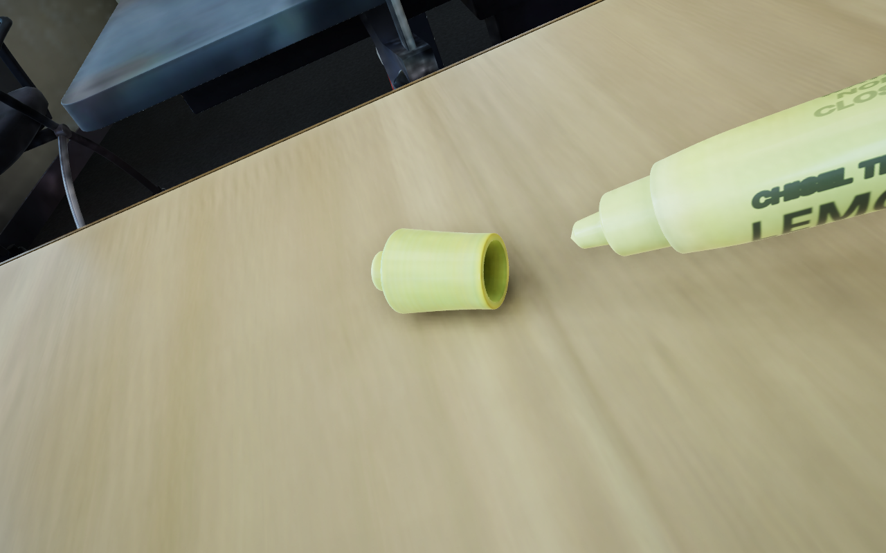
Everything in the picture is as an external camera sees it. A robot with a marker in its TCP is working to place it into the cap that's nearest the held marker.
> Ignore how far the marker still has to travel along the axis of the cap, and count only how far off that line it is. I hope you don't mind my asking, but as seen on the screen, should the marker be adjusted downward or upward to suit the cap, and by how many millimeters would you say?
Downward, 6.3 mm
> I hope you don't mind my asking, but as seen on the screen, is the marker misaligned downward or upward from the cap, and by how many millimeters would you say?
Upward, 6.3 mm
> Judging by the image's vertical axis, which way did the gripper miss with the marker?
Up
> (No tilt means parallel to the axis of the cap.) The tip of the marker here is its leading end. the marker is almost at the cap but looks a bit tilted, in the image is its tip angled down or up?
its tip is angled down.
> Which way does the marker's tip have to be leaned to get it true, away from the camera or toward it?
Toward
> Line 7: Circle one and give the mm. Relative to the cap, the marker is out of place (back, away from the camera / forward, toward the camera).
Forward, toward the camera, 6.0 mm
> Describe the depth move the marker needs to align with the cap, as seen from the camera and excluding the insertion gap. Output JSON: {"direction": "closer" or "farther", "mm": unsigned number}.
{"direction": "farther", "mm": 6.0}
